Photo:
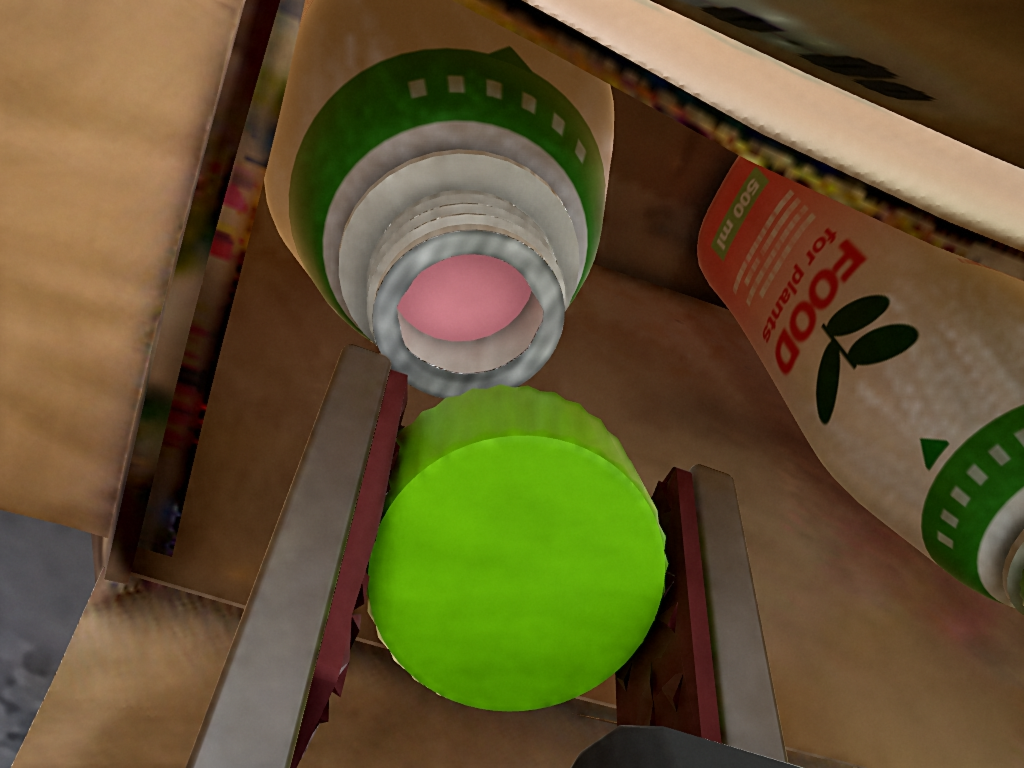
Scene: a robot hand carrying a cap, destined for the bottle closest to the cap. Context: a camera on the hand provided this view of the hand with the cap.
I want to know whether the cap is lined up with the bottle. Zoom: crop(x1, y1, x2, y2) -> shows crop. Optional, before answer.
crop(290, 188, 870, 768)
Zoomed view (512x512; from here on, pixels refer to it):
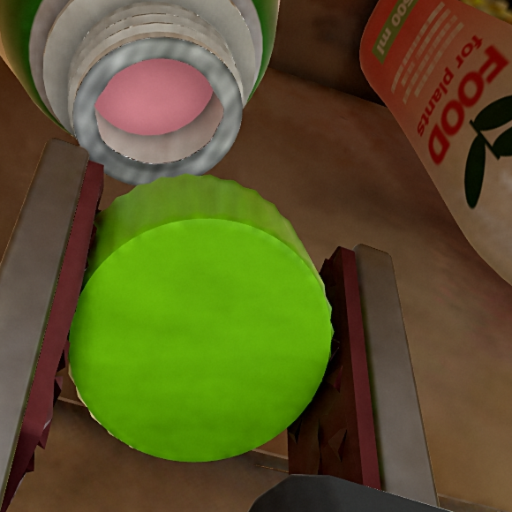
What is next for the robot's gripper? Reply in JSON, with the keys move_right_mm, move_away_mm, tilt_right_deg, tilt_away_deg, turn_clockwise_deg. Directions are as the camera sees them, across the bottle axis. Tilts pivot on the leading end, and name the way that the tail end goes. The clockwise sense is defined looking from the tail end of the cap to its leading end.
{"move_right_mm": 0.1, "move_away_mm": -11.1, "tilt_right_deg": -1, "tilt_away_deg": 18, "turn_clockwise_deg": 0}
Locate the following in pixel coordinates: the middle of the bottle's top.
[158, 116]
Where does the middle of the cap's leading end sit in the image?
[189, 291]
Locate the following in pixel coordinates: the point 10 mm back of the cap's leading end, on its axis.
[196, 322]
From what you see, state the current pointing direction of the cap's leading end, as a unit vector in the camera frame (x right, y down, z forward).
[-0.09, -0.25, 0.96]
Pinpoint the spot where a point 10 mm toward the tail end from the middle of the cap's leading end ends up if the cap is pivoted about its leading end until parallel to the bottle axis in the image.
[198, 344]
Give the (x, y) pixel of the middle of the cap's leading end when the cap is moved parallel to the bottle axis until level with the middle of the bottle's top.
[169, 178]
